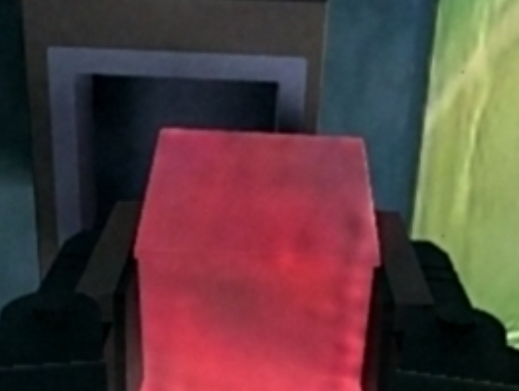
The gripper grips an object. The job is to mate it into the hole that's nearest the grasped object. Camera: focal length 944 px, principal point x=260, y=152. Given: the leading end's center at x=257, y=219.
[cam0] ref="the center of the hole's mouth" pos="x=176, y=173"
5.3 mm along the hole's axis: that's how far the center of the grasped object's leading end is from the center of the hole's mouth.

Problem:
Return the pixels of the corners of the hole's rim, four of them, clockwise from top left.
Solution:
x=73, y=72, x=280, y=81, x=270, y=265, x=82, y=257
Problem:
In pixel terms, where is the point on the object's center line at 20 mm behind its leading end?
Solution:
x=254, y=291
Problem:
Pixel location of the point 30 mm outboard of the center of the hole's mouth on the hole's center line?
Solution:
x=159, y=263
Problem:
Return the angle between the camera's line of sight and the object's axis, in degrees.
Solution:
35
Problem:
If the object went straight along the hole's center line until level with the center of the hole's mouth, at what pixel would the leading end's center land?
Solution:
x=258, y=204
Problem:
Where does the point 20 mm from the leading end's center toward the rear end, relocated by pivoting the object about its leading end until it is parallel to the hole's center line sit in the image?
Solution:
x=256, y=281
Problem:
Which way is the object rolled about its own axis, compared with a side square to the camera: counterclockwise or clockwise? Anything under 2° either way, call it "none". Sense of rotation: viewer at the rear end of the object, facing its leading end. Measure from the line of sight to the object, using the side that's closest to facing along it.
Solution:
none
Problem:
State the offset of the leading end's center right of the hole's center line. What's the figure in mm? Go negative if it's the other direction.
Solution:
15.4
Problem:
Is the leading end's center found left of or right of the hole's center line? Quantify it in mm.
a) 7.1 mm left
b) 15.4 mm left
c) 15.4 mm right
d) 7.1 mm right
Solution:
c
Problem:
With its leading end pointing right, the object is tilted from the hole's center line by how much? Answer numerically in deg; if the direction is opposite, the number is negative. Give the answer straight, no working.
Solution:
0
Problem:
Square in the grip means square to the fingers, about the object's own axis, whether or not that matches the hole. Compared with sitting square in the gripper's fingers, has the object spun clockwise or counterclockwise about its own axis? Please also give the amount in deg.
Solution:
1° clockwise
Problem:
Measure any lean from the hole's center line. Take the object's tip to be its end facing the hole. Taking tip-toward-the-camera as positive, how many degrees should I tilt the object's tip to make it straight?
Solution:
-6 degrees
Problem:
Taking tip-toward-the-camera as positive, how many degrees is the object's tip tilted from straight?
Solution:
6 degrees
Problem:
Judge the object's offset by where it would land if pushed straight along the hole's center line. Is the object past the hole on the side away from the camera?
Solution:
Yes
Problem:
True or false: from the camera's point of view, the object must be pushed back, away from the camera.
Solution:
False
